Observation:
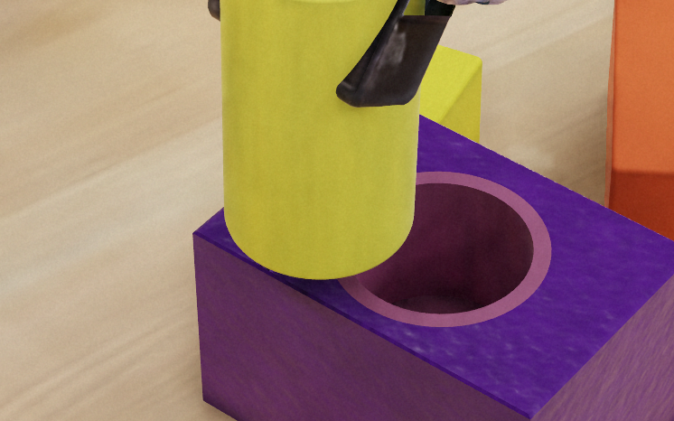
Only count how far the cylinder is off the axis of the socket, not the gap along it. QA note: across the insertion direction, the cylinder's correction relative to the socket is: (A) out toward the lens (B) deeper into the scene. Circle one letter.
B
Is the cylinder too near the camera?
Yes
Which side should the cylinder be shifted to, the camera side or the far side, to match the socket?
The far side, 11.9 mm.
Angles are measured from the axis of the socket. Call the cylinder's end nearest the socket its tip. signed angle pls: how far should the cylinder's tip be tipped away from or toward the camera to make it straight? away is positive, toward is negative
-2°
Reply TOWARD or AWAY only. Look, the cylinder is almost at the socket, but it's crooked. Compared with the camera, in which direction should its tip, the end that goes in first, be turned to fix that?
TOWARD
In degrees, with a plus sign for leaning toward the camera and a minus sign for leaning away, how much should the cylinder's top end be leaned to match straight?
-2°
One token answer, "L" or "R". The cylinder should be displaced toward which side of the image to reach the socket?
R
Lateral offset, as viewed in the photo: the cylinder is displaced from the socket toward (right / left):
Left
